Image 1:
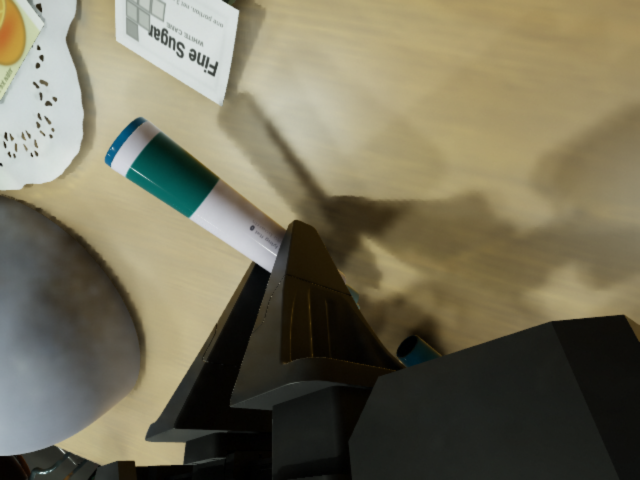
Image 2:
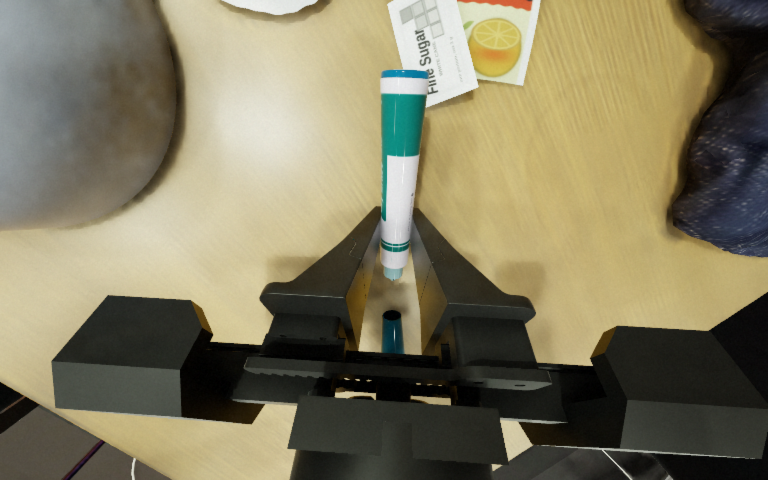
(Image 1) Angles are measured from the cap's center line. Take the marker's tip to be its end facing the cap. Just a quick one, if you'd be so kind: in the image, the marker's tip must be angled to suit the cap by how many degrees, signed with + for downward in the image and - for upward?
+6°
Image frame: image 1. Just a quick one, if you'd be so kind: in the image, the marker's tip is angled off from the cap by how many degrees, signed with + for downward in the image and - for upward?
-6°
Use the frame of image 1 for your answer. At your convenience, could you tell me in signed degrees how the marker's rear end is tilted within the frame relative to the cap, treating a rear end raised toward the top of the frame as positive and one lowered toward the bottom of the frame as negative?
-6°
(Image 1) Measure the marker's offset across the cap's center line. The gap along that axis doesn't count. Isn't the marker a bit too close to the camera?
Yes
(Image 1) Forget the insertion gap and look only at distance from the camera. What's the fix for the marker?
Move it away from the camera.
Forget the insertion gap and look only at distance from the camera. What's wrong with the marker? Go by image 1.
Too close to the camera.
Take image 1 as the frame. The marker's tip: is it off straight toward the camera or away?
Away, by 14°.
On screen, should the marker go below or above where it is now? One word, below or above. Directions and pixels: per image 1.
above
